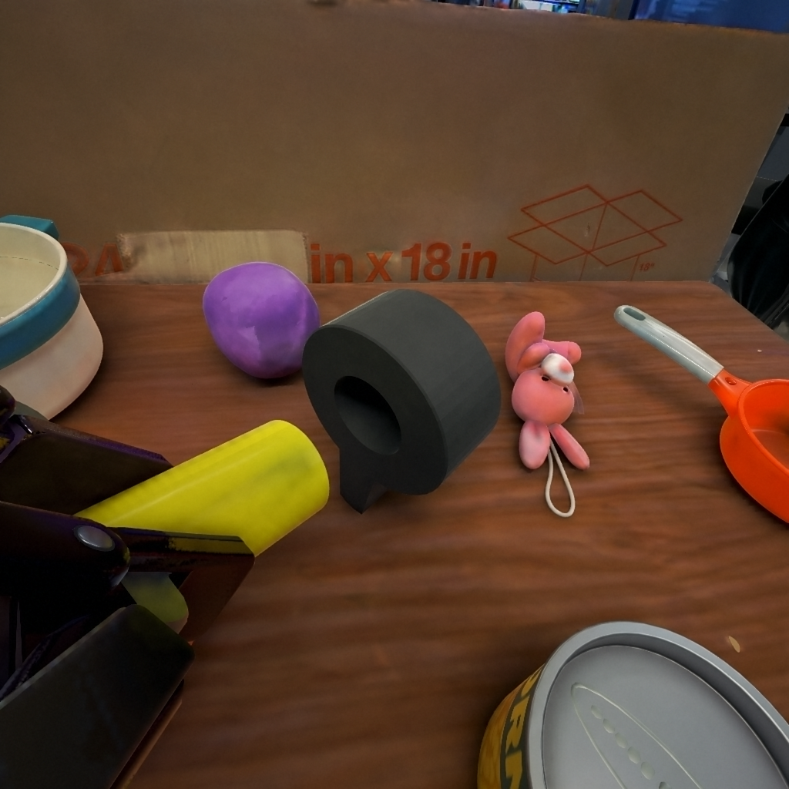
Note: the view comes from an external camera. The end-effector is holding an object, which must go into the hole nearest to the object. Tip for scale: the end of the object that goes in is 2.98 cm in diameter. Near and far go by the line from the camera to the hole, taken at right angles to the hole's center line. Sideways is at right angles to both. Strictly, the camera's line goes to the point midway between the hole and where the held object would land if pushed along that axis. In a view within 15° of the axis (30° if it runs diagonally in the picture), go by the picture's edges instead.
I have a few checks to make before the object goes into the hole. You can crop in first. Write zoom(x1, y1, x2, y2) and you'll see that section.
zoom(130, 310, 500, 680)
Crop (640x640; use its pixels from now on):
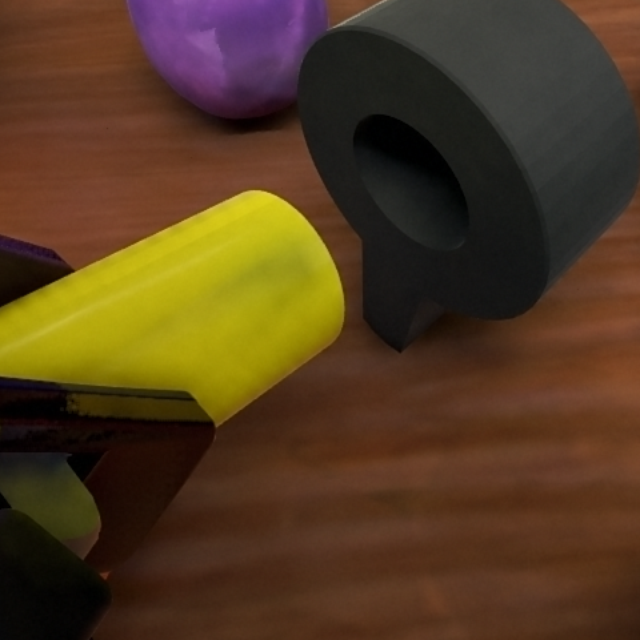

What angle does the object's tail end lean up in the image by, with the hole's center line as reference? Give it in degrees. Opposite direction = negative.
6

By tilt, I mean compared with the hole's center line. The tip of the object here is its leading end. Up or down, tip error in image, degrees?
Down 6°
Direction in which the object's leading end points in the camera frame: [0.61, -0.34, 0.72]
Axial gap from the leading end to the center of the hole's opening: 30.5 mm
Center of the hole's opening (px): (408, 184)
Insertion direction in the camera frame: [0.65, -0.50, 0.57]
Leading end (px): (283, 269)
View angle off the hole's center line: 60 degrees
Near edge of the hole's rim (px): (443, 158)
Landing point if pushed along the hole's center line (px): (407, 177)
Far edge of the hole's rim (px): (378, 206)

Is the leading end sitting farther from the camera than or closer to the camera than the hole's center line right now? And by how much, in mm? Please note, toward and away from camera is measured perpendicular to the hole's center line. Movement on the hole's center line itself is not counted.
1.5 mm closer

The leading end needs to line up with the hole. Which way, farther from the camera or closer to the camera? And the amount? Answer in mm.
1.5 mm farther
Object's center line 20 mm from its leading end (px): (181, 330)

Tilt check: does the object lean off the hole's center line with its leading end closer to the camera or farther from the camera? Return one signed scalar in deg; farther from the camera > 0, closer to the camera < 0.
12

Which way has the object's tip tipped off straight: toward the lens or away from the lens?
Away from the lens, by 12°.
